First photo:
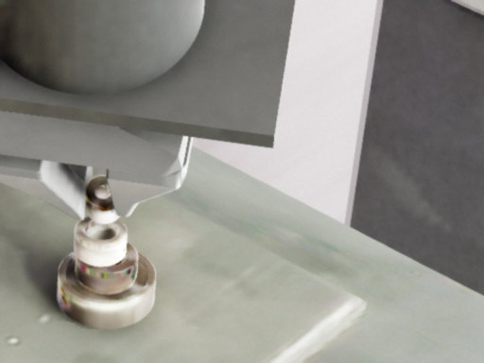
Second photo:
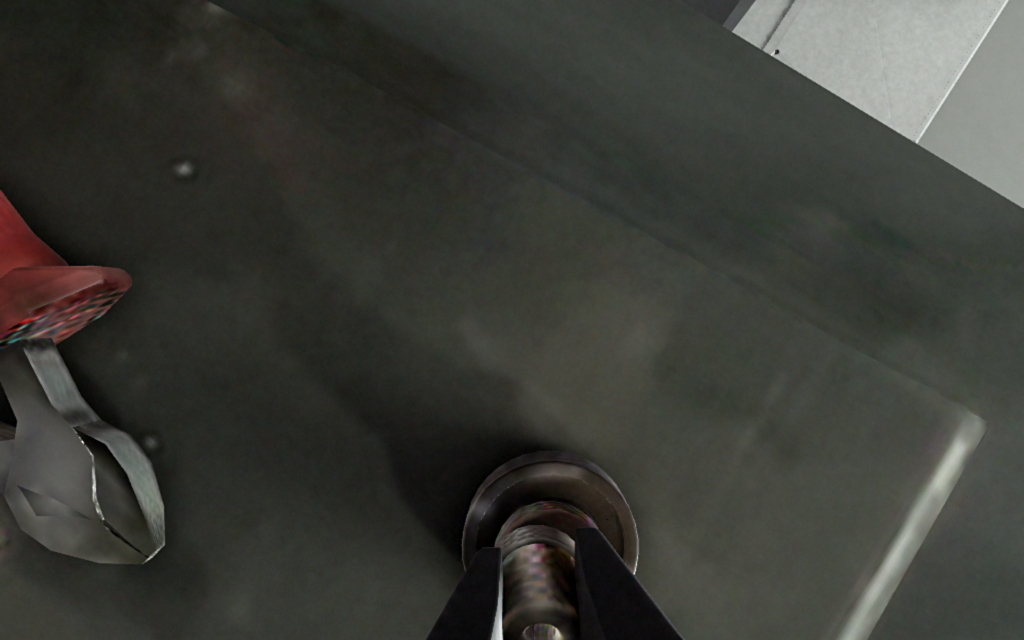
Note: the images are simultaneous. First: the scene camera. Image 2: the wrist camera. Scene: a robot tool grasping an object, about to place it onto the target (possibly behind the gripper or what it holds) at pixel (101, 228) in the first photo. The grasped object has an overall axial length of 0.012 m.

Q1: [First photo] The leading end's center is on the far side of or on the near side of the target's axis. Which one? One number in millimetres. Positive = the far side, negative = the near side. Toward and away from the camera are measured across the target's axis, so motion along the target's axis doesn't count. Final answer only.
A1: 5
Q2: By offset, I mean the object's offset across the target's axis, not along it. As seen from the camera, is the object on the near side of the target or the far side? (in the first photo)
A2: far
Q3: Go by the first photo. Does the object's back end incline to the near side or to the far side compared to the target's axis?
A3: near side
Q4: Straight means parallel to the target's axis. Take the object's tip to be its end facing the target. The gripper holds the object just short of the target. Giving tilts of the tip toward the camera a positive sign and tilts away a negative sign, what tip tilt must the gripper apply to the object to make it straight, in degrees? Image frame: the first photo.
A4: +26°
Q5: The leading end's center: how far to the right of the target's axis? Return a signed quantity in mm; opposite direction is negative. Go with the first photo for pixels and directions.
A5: 1
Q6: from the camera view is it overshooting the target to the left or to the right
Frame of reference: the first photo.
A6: to the right
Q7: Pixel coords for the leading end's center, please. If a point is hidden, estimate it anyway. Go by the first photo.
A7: (104, 208)
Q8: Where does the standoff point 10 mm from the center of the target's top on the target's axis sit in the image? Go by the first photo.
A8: (102, 201)
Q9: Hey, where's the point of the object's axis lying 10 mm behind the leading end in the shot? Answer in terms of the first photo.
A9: (103, 192)
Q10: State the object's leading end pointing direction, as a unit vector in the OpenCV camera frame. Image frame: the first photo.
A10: [-0.03, 0.49, 0.87]
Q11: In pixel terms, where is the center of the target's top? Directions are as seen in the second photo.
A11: (538, 592)
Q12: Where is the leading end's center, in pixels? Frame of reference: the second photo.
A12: (538, 570)
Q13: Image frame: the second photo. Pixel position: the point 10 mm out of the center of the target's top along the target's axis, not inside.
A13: (539, 618)
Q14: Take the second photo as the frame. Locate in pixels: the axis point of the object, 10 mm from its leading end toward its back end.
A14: (541, 625)
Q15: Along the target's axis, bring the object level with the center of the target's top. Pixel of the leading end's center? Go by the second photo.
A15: (538, 561)
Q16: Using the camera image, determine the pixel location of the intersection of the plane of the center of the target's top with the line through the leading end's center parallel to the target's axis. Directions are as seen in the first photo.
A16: (104, 219)
